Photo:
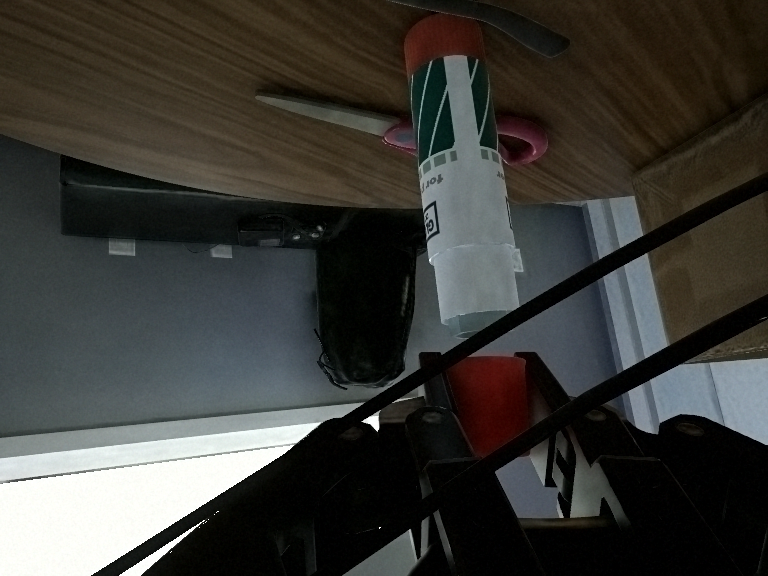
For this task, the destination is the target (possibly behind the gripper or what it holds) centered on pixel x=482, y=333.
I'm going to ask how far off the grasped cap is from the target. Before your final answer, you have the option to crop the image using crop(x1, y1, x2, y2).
crop(410, 300, 600, 490)
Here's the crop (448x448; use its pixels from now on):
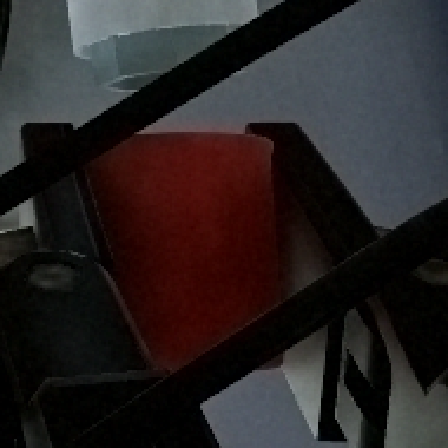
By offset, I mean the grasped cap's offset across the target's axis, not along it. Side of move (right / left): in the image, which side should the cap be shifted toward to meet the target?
Right
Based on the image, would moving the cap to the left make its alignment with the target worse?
Yes
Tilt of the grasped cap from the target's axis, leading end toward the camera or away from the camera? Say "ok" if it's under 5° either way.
ok
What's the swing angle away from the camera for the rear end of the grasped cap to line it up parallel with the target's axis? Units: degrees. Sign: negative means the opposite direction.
2
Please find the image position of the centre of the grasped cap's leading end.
(164, 146)
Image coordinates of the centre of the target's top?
(170, 79)
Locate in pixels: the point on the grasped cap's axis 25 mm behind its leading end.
(177, 355)
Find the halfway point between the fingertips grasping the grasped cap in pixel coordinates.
(154, 194)
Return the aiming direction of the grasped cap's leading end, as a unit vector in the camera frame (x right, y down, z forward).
[-0.01, -0.97, 0.26]
